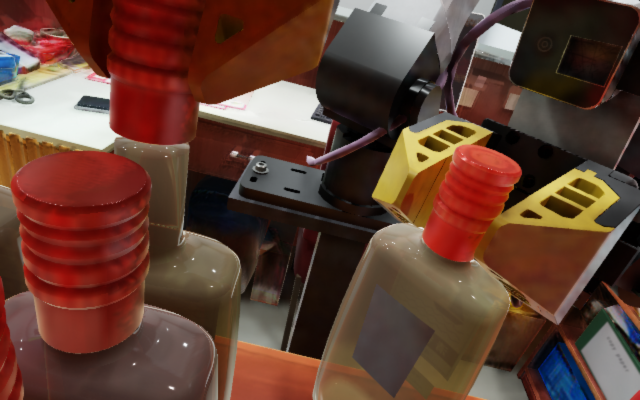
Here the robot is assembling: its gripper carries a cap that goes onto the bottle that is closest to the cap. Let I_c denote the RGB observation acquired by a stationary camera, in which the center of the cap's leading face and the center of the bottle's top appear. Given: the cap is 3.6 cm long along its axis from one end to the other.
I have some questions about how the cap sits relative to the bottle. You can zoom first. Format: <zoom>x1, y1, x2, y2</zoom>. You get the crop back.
<zoom>20, 0, 270, 250</zoom>
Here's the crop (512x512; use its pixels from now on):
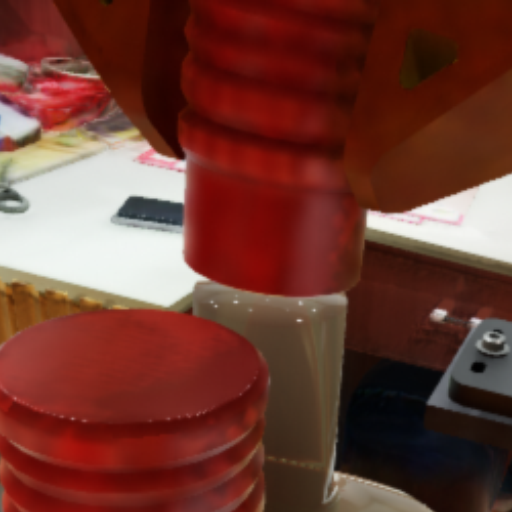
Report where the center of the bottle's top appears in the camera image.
(272,294)
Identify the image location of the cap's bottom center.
(274,269)
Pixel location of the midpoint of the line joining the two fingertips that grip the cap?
(258,165)
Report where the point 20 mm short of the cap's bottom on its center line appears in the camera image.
(287,107)
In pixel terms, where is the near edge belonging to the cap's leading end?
(273,299)
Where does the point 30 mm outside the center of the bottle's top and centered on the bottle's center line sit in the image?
(280,49)
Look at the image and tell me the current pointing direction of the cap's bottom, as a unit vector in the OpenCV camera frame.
[-0.24, 0.88, 0.41]
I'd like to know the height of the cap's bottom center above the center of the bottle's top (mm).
4
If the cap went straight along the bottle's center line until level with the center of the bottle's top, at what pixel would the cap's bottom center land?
(273,295)
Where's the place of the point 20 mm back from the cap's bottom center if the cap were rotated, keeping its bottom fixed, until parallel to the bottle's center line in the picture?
(279,108)
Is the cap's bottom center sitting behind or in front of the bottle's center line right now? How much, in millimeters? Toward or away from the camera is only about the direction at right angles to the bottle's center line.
0 mm
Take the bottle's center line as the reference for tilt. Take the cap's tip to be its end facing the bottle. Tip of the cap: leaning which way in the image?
Left
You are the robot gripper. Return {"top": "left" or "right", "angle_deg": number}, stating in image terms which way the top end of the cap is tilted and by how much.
{"top": "right", "angle_deg": 2.5}
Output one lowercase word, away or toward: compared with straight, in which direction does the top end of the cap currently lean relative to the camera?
away
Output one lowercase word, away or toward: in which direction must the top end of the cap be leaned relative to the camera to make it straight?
toward
